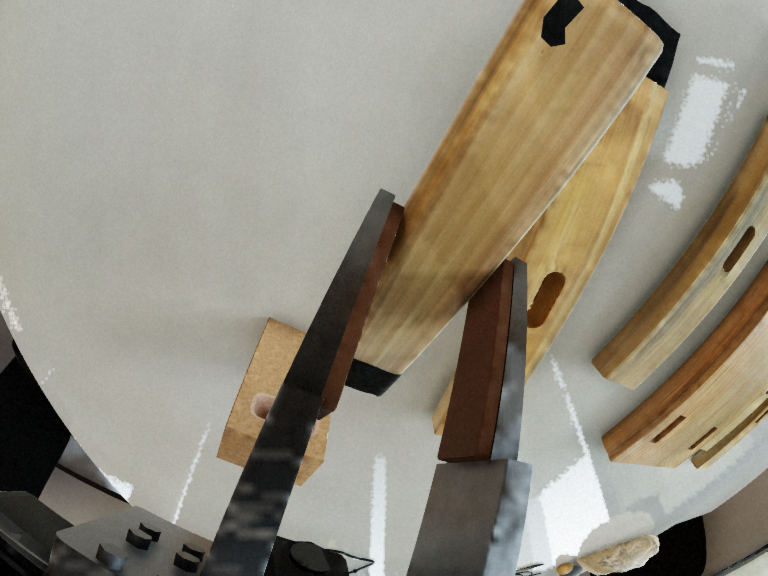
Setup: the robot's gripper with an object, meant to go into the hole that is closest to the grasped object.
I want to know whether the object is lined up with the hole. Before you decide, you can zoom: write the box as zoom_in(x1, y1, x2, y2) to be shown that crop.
zoom_in(100, 70, 550, 520)
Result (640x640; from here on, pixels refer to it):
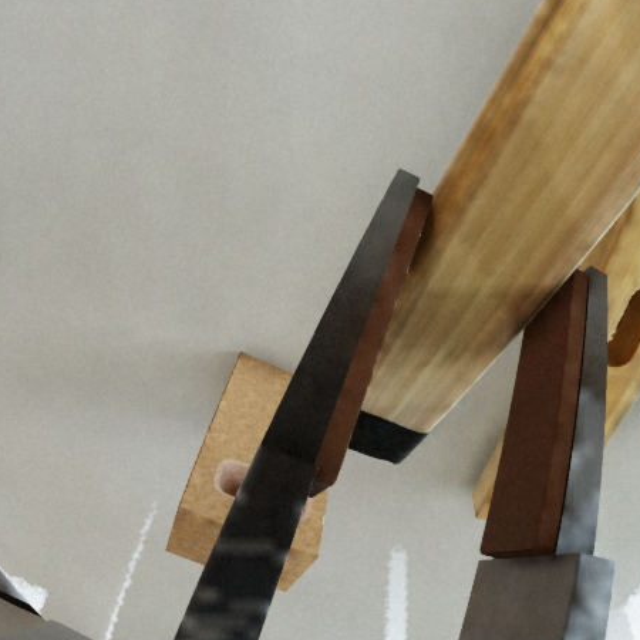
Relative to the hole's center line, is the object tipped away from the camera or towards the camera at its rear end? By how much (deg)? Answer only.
Towards, 12°
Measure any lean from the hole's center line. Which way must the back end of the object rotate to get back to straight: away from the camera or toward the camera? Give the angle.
Away from the camera, 12°
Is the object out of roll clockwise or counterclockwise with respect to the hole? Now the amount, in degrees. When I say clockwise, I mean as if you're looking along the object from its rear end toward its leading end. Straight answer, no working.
Clockwise, 3°
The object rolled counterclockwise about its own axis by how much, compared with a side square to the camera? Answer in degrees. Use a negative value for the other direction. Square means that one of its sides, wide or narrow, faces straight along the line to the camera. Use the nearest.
18
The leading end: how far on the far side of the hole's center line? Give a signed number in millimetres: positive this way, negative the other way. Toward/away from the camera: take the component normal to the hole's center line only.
6.5
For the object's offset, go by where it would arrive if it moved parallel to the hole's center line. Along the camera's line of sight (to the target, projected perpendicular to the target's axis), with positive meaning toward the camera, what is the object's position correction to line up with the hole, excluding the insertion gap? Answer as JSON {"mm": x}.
{"mm": 6.5}
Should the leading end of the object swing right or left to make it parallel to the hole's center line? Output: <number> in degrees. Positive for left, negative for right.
1
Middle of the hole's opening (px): (264, 490)
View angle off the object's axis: 33°
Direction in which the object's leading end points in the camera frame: [-0.39, 0.63, 0.67]
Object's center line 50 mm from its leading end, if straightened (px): (460, 291)
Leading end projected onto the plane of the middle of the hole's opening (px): (311, 500)
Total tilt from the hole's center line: 12°
